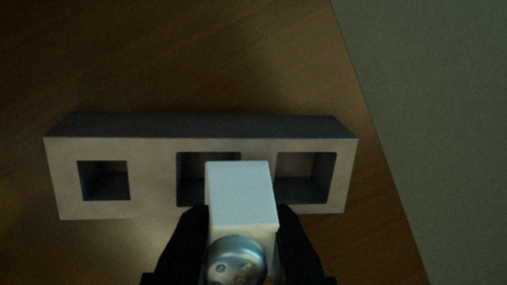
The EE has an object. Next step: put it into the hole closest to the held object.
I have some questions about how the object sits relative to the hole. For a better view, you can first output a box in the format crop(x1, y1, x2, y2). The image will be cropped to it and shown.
crop(120, 75, 330, 285)
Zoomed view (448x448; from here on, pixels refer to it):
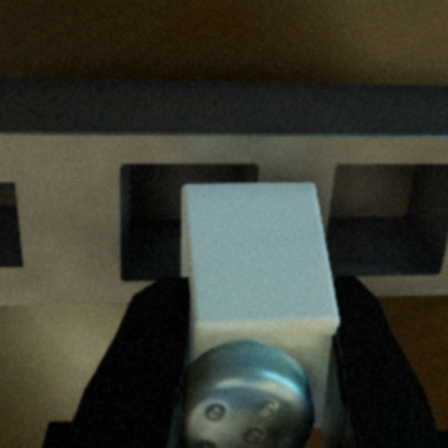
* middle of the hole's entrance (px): (188, 224)
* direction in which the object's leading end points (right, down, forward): [-0.10, -0.40, 0.91]
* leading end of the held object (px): (246, 239)
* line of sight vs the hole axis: 30°
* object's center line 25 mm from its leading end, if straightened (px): (254, 293)
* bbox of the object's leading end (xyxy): [178, 180, 314, 294]

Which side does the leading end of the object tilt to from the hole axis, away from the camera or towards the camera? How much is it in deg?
0°

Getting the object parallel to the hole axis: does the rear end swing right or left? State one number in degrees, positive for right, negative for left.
1
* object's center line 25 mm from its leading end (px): (251, 294)

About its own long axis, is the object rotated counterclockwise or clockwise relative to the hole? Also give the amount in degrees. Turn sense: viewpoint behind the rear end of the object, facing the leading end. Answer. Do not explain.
1° counterclockwise
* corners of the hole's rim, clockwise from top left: (116, 163), (258, 163), (252, 278), (121, 281)
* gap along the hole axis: 0.0010 m
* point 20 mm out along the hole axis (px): (188, 265)

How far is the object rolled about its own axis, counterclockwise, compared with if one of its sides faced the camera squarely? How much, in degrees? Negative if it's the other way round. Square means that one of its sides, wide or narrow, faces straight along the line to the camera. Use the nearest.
-6

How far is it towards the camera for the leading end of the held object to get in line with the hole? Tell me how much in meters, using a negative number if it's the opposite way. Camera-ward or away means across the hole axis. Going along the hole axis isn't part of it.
0.0056
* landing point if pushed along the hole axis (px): (245, 237)
